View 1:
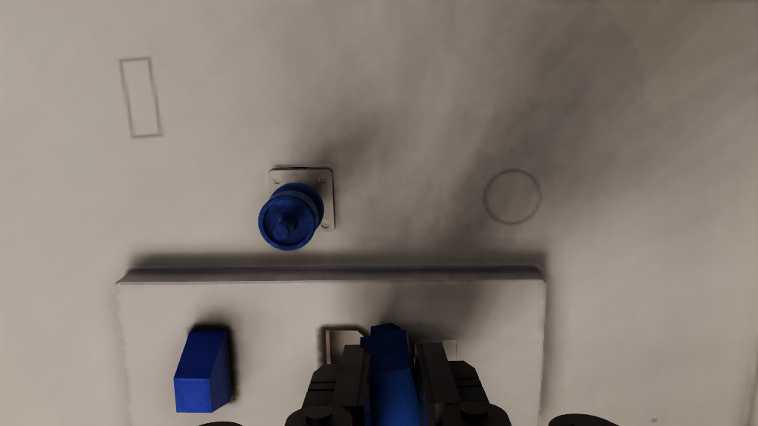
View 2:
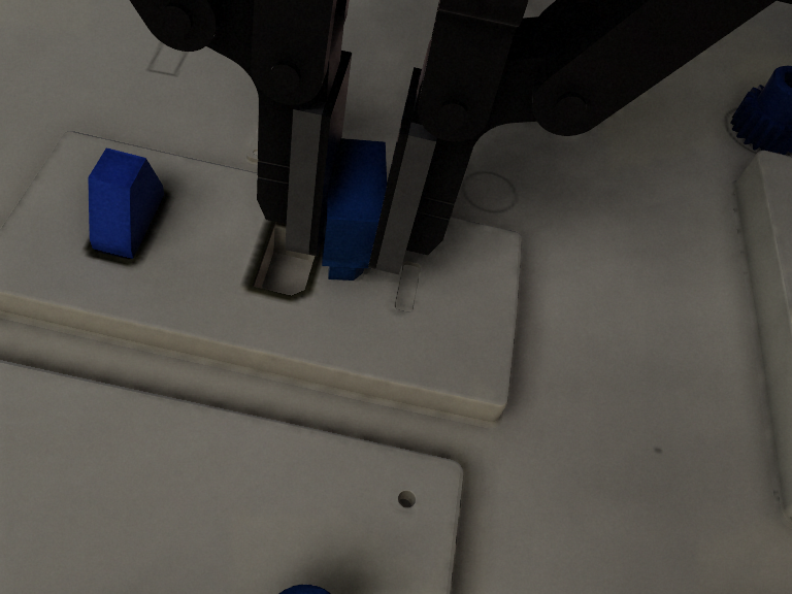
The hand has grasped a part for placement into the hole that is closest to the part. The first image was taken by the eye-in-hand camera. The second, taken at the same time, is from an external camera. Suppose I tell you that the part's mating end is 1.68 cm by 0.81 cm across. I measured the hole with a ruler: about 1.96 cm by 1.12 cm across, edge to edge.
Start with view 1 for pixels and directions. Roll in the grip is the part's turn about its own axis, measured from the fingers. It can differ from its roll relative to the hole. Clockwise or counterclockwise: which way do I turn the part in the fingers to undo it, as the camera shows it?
clockwise
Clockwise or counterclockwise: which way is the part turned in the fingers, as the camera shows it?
counterclockwise
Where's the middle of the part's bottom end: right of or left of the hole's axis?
right
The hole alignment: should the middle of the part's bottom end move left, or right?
left
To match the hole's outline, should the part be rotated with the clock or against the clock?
with
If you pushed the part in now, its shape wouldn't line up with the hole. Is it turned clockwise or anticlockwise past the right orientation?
It's turned anticlockwise past it.
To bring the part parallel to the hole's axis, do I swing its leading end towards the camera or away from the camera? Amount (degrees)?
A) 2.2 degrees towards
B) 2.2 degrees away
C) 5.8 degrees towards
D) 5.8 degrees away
D
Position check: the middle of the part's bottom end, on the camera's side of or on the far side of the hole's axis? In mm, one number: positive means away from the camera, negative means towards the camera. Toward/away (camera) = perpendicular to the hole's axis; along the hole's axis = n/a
-5.9
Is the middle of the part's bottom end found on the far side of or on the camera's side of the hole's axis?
camera's side
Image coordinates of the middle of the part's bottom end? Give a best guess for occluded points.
[391, 349]
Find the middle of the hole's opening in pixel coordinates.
[346, 363]
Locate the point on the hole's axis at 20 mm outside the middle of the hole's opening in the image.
[341, 403]
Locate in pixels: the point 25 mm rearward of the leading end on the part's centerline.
[393, 408]
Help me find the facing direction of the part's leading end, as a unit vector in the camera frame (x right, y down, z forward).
[0.00, -0.33, 0.94]
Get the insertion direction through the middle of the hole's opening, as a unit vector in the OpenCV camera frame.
[0.01, -0.23, 0.97]
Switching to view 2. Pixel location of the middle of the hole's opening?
[288, 257]
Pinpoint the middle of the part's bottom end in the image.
[345, 249]
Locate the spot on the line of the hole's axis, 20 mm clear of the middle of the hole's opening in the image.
[291, 198]
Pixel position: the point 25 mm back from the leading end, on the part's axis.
[356, 182]
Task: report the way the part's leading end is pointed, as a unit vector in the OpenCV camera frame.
[-0.15, 0.50, 0.86]
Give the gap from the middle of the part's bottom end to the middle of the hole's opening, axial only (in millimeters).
1.5 mm
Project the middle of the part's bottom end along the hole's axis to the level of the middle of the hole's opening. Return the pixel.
[345, 253]
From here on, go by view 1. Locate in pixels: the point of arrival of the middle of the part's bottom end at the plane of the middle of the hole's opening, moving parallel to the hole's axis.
[391, 347]
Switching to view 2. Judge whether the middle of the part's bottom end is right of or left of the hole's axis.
right
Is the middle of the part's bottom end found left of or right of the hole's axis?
right
